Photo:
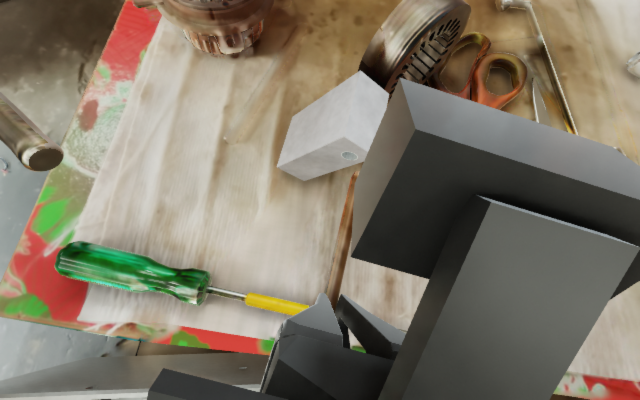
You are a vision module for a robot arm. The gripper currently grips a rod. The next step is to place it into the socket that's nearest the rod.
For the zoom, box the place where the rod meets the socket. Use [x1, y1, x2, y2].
[300, 130, 400, 230]
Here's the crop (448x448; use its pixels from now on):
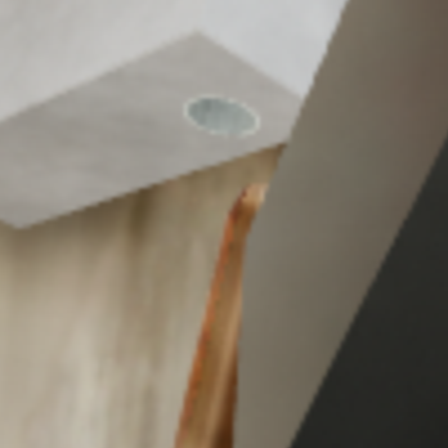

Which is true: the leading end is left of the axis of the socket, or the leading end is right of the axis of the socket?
Right

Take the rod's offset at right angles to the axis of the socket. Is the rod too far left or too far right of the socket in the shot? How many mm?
Right, 8.5 mm

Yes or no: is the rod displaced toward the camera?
Yes

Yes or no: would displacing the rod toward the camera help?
No

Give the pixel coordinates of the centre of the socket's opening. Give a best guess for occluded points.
(221, 116)

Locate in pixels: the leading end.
(263, 194)

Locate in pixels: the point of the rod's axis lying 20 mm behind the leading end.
(234, 320)

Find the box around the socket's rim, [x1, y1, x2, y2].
[186, 98, 256, 134]

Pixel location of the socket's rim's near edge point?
(224, 99)

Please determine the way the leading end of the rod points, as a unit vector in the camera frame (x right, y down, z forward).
[0.24, -0.92, 0.32]

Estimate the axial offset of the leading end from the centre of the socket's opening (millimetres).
12.1

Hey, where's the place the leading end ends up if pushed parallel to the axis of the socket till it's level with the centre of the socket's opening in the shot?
(278, 121)

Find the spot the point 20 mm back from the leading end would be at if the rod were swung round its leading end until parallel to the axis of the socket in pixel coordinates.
(235, 320)

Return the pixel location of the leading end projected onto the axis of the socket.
(204, 188)
